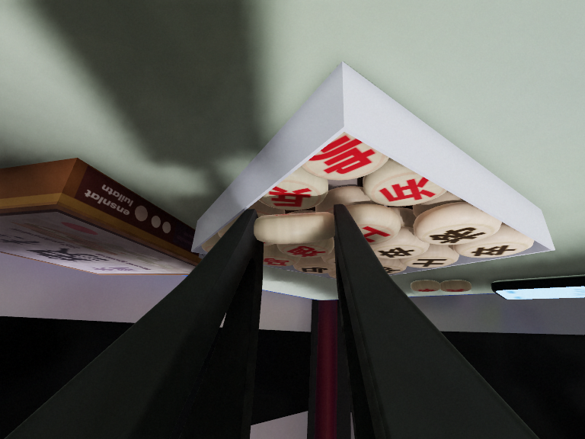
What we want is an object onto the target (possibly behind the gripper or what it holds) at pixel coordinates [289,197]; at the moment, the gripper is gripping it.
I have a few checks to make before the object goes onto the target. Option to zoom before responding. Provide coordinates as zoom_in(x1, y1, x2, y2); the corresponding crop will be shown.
zoom_in(230, 120, 390, 280)
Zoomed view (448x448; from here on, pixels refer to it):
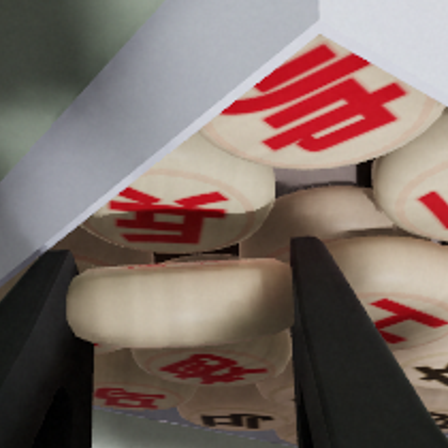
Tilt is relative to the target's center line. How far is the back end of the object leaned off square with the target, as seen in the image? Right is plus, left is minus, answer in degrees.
7°
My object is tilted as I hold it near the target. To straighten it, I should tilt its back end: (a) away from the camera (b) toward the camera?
b
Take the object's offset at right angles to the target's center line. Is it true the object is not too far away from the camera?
Yes
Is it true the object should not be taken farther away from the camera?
No
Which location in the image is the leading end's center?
[181, 263]
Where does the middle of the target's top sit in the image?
[165, 217]
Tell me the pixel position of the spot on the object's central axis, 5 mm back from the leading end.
[184, 307]
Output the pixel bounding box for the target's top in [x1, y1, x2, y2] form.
[64, 163, 266, 259]
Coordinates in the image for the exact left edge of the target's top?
[63, 211]
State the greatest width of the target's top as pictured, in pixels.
203 px
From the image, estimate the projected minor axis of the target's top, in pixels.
95 px
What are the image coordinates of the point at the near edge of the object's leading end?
[190, 265]
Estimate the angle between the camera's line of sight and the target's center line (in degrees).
62 degrees
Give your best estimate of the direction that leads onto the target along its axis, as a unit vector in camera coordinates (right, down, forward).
[0.05, -0.92, 0.39]
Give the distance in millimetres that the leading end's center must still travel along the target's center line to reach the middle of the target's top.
8.1 mm
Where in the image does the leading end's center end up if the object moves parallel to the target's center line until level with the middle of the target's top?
[185, 201]
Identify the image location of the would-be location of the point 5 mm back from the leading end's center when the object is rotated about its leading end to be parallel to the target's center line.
[179, 305]
